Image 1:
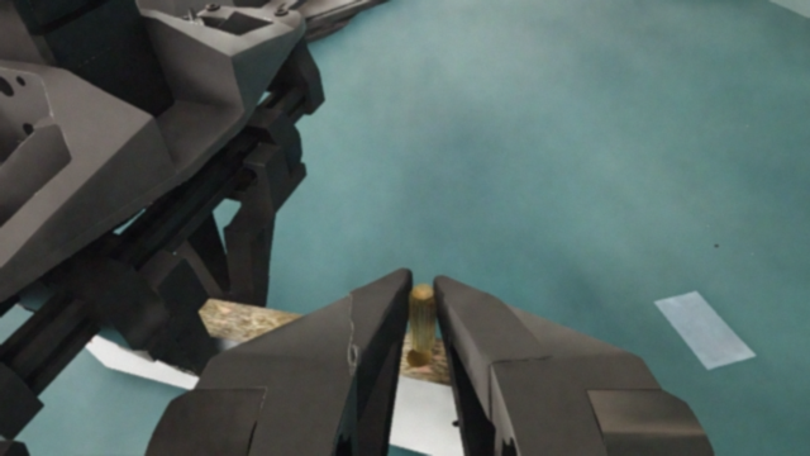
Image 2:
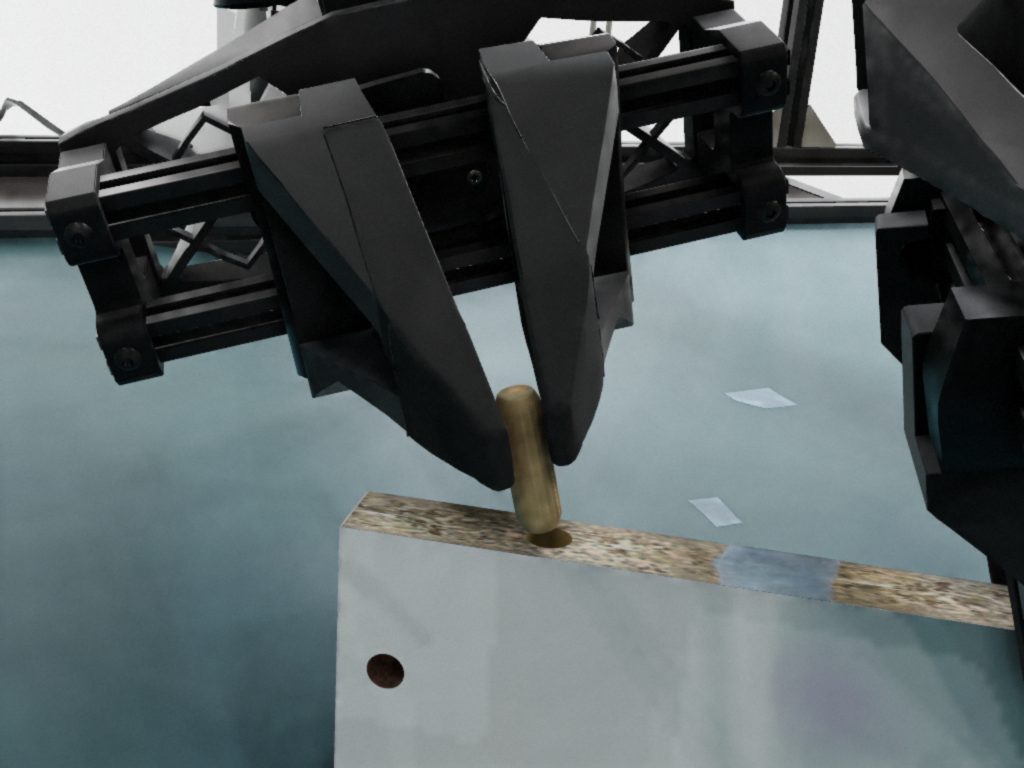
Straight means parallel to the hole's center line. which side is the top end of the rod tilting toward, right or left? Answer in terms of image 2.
left
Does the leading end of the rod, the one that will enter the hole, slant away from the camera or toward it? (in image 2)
away
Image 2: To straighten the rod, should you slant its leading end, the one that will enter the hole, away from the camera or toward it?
toward
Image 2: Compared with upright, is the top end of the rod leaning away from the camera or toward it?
toward
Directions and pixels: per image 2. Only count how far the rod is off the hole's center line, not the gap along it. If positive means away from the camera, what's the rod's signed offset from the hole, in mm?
-2.1 mm
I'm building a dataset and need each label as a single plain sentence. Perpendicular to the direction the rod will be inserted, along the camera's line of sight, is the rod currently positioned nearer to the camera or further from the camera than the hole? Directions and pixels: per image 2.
It is positioned nearer to the camera.
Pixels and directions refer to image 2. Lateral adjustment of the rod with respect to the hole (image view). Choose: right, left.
Right
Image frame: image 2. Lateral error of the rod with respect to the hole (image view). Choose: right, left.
Left
